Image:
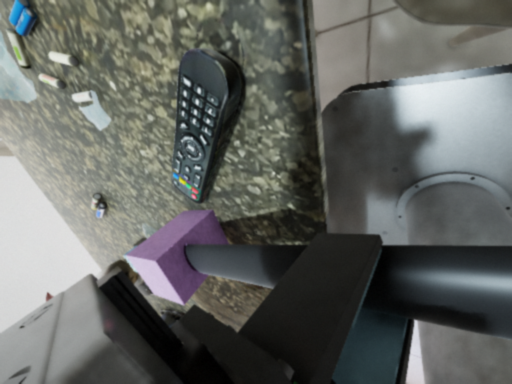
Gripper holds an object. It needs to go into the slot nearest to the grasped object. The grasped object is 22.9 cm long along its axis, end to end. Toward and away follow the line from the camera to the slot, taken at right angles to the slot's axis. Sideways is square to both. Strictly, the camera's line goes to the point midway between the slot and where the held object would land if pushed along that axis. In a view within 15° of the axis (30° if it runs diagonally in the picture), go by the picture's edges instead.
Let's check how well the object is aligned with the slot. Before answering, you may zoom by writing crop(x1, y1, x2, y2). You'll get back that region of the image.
crop(170, 150, 370, 350)
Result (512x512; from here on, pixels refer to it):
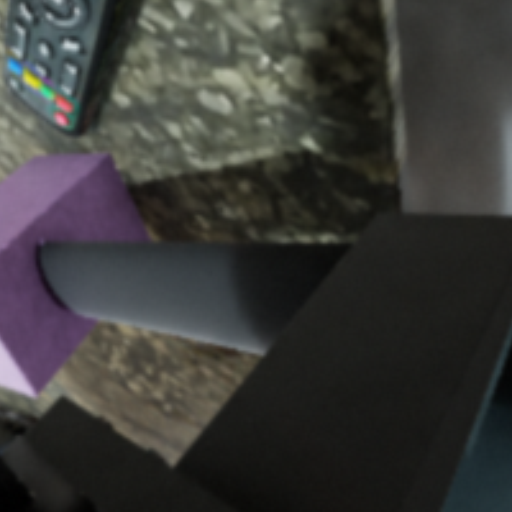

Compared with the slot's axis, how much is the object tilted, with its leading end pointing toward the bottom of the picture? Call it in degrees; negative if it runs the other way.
1

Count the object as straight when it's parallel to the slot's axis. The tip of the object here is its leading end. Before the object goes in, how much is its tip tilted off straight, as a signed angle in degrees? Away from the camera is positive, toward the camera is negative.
+13°

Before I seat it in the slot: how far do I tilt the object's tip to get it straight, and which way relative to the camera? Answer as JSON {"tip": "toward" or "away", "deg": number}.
{"tip": "toward", "deg": 13}

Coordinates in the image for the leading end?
(62, 284)

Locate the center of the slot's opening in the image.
(54, 282)

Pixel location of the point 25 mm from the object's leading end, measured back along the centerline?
(92, 289)

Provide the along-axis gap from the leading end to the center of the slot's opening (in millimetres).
6 mm

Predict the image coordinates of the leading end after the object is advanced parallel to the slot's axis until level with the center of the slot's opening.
(53, 283)
